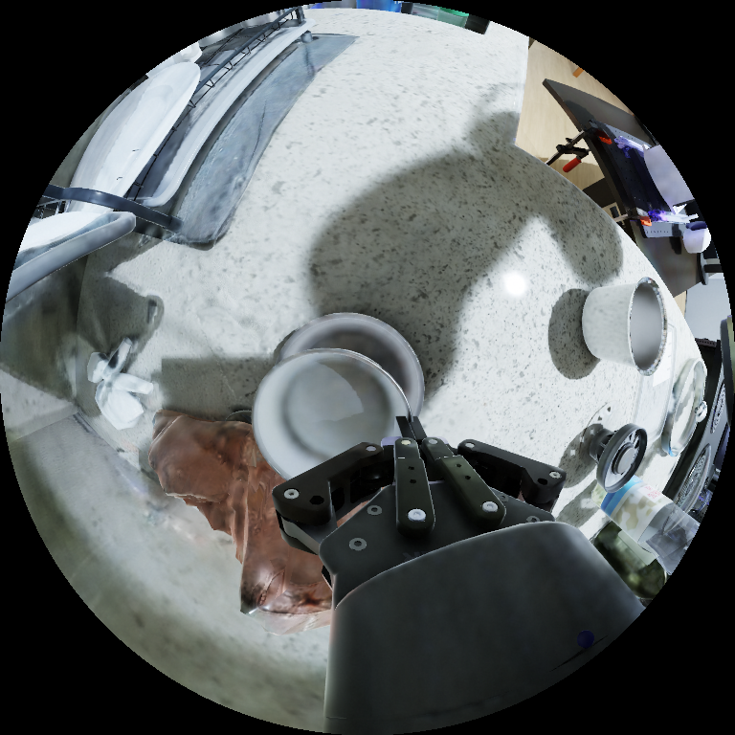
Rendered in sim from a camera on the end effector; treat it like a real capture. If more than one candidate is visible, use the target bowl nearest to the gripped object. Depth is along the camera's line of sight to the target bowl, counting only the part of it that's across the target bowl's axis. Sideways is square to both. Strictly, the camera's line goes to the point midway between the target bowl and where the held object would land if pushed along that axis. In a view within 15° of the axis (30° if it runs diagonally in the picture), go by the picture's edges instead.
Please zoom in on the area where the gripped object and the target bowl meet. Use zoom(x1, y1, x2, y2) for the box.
zoom(190, 200, 500, 510)
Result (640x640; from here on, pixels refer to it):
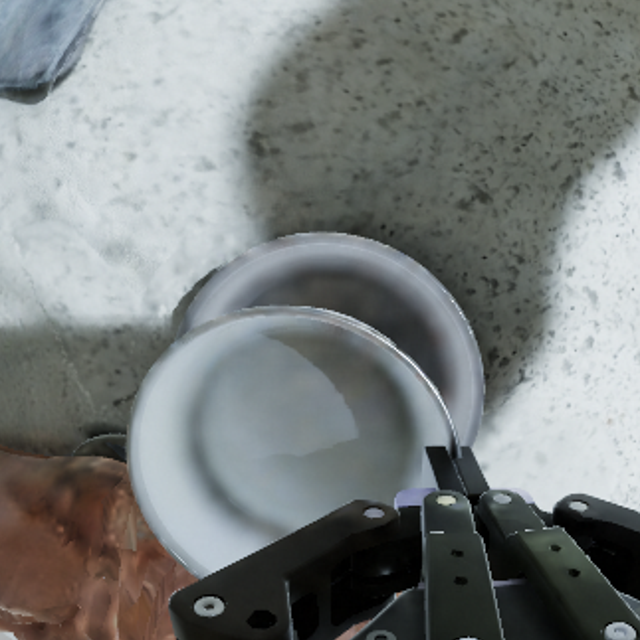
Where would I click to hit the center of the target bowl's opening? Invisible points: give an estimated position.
x=321, y=398
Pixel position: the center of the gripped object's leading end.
x=304, y=433
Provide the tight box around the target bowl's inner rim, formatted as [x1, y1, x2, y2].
[174, 241, 475, 532]
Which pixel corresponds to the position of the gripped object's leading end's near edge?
x=346, y=327
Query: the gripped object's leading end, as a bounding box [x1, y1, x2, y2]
[194, 318, 421, 532]
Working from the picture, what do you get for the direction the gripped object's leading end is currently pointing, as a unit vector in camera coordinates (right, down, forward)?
[0.03, -0.20, 0.98]
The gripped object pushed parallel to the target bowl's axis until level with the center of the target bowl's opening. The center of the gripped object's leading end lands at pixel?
x=308, y=423
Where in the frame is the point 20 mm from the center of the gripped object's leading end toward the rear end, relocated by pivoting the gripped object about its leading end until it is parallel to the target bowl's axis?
x=296, y=452
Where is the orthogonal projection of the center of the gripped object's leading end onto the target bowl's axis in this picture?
x=318, y=407
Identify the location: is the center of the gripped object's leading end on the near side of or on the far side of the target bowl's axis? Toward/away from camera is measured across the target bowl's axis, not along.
Far side
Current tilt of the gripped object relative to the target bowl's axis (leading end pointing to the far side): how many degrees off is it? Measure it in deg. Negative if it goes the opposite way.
-2
